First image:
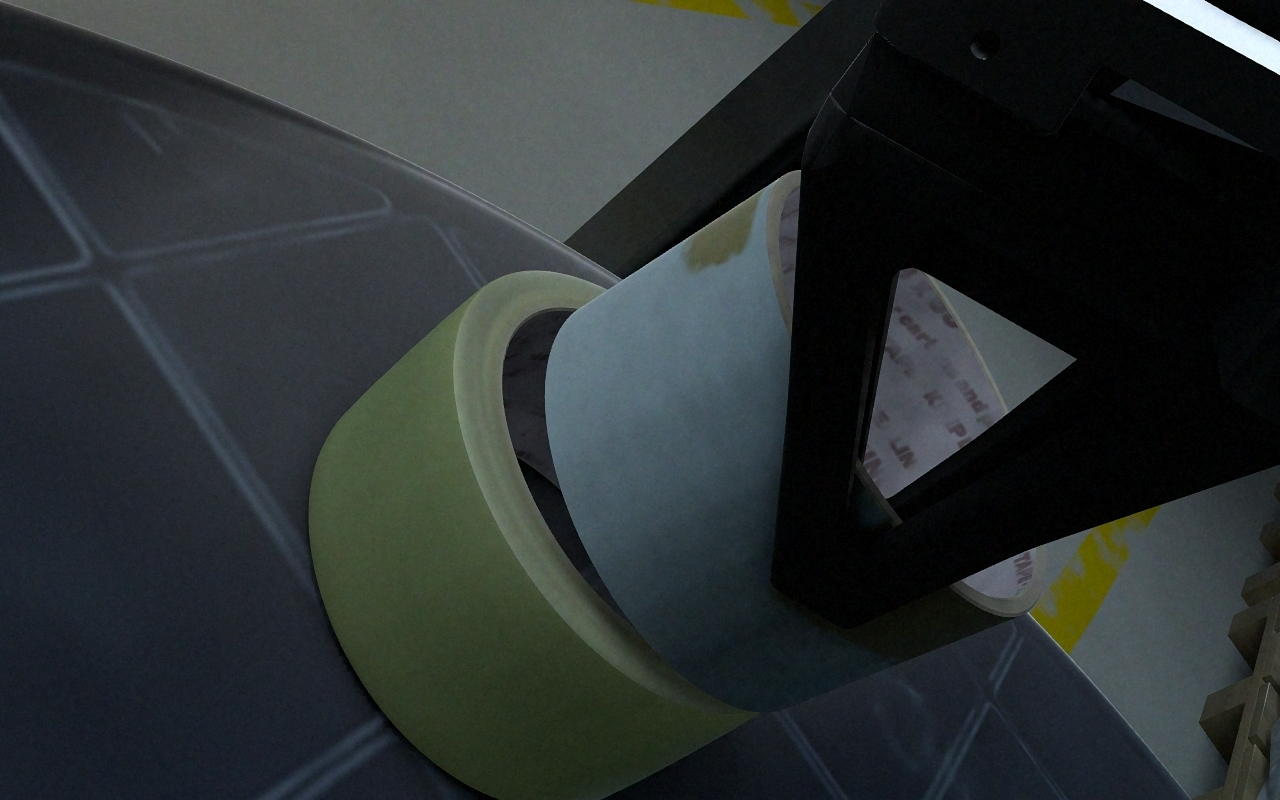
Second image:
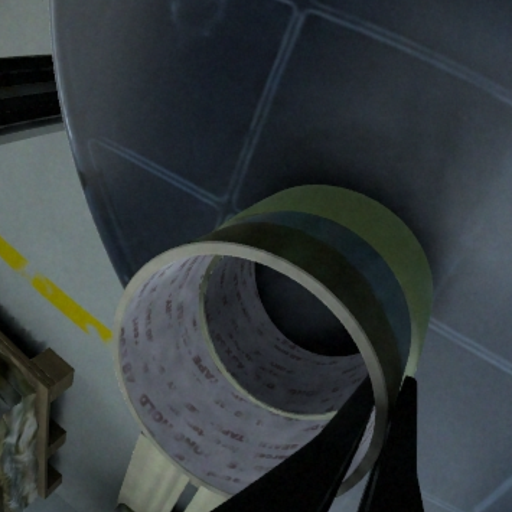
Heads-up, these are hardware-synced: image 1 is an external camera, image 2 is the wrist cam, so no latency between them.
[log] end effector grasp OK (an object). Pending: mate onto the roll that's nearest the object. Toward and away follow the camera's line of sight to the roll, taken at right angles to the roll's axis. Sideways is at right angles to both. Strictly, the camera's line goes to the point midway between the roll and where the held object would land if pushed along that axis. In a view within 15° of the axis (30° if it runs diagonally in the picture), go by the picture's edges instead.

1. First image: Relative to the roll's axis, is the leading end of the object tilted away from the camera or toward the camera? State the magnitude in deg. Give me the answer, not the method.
1.4 degrees toward

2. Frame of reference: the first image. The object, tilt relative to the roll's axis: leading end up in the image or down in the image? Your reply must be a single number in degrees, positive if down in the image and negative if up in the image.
-6.3
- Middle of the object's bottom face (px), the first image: [699, 495]
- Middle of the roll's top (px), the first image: [656, 474]
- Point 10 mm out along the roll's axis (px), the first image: [693, 448]
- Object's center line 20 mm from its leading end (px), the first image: [783, 452]
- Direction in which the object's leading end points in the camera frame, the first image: [-0.75, 0.44, 0.50]
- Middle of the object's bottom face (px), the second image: [293, 328]
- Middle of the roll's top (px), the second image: [290, 336]
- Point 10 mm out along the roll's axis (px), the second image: [279, 350]
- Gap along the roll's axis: 5.3 mm
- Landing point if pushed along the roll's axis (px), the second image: [298, 321]
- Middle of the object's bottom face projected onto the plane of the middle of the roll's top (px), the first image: [680, 509]
